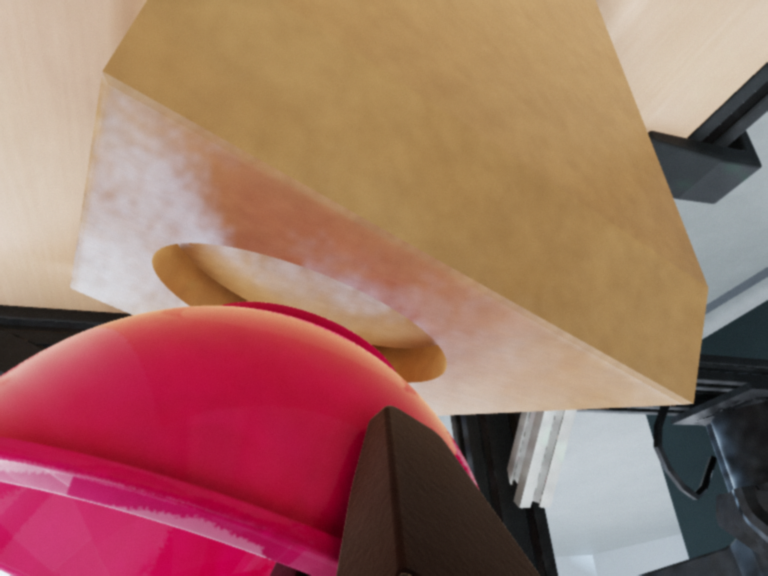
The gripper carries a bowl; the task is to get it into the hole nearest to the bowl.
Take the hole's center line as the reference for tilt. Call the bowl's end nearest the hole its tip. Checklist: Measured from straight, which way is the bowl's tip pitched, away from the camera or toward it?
The tip is pitched 16° away from the camera.
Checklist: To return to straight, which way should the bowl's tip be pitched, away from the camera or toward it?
The tip should be pitched 16° toward the camera.
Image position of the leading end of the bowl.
[296, 371]
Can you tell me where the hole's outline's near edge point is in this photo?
[317, 272]
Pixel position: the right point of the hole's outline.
[439, 376]
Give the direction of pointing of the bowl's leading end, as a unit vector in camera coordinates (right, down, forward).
[0.24, -0.75, 0.62]
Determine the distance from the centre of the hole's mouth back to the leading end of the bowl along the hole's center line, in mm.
11 mm
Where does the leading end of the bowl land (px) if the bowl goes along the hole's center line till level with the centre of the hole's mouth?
[313, 328]
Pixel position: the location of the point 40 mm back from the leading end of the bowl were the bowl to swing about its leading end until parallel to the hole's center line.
[227, 551]
